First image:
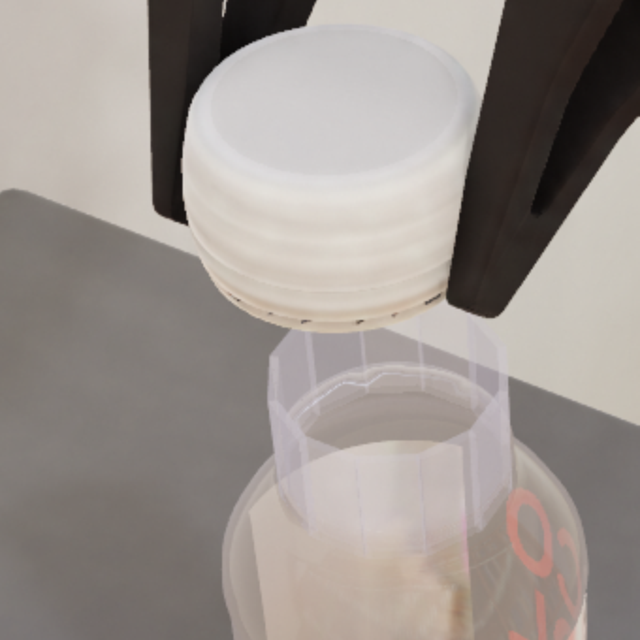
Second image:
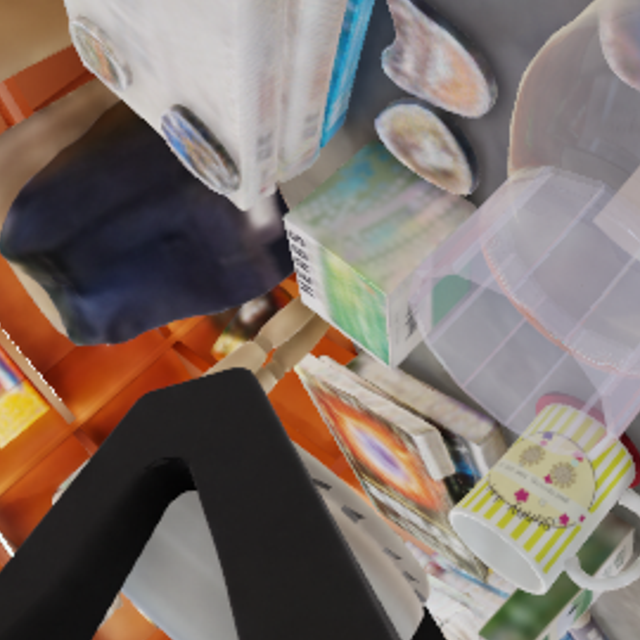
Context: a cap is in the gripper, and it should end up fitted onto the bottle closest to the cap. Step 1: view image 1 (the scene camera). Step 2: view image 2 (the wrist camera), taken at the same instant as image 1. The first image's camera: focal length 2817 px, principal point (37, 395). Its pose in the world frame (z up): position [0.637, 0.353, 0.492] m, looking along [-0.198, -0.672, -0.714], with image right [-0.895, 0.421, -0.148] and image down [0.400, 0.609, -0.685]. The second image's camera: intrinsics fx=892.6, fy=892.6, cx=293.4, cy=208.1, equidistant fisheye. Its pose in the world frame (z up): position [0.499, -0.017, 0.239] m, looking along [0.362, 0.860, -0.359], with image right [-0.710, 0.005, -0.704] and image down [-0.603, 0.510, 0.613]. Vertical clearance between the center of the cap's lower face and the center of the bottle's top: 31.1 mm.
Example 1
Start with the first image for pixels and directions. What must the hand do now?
Tilt the cap's rear end 2 degrees to the left and 4 degrees toward the viewer, pivoting on its leading end. Move the cap 4.9 mm to the right and 4.3 mm away from the viewer. Then push it straight on.
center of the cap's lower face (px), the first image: (340, 244)
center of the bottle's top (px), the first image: (387, 373)
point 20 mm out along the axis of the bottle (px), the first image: (378, 276)
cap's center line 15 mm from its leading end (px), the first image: (336, 157)
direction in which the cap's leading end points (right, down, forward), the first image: [0.11, 0.74, 0.66]
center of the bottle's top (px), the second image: (507, 367)
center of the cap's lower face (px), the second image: (313, 504)
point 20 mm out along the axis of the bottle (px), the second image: (409, 473)
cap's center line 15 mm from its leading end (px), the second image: (233, 590)
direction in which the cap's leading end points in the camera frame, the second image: [0.65, -0.62, 0.43]
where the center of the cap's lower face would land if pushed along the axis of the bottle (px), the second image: (470, 342)
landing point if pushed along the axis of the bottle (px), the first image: (355, 397)
